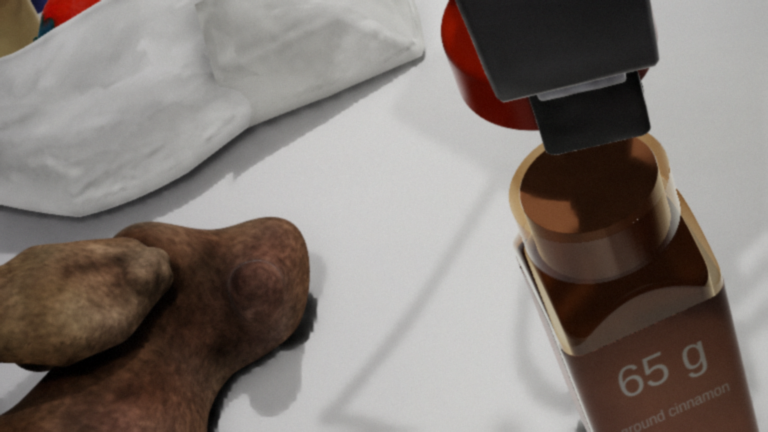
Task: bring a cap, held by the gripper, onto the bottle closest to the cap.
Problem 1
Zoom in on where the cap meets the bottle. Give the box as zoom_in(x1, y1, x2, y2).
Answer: zoom_in(370, 0, 750, 380)
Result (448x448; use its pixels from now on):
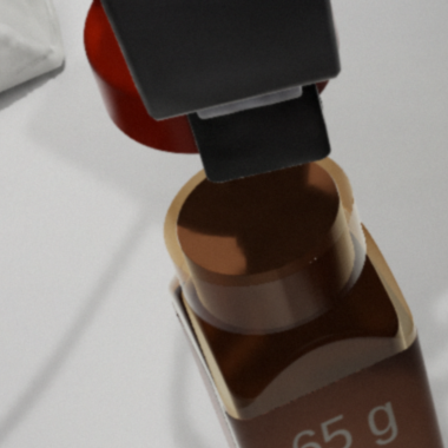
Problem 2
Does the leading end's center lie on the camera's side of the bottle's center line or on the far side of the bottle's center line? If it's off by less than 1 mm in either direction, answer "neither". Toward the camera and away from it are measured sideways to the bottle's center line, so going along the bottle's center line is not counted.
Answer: far side
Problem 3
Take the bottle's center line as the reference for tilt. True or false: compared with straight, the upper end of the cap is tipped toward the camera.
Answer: True
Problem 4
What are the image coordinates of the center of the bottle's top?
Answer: (256, 211)
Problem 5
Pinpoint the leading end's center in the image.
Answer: (218, 64)
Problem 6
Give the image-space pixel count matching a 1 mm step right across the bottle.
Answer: 5.1
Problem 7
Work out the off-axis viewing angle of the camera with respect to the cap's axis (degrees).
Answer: 47°
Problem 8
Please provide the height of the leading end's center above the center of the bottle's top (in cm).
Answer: 3.59 cm
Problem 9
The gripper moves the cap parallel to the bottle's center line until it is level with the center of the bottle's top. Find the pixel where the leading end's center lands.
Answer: (260, 198)
